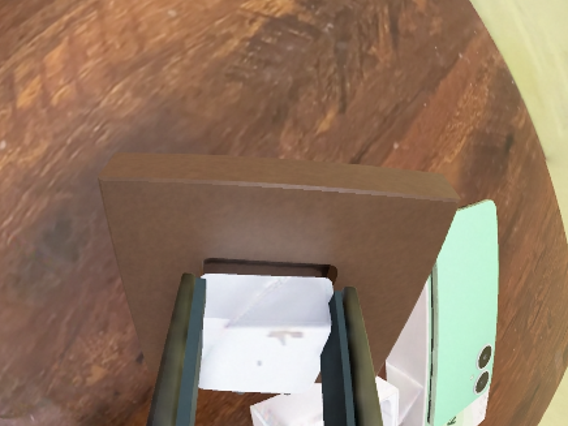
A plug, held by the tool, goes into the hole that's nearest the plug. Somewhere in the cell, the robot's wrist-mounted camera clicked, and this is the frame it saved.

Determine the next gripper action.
It's lined up and straight, so push it straight in.
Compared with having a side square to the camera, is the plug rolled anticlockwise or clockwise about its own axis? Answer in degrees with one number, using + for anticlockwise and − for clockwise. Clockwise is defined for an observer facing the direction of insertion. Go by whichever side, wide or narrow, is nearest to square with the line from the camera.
-1.0
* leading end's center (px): (259,313)
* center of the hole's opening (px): (261,307)
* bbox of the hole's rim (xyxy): [192, 256, 339, 345]
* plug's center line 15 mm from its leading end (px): (258,347)
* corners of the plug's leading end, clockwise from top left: (193,269), (330,274), (312,347), (202,343)
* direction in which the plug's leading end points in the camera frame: [0.06, -0.61, 0.79]
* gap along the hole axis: 3 mm
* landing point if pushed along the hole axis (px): (260,308)
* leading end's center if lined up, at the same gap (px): (261,313)
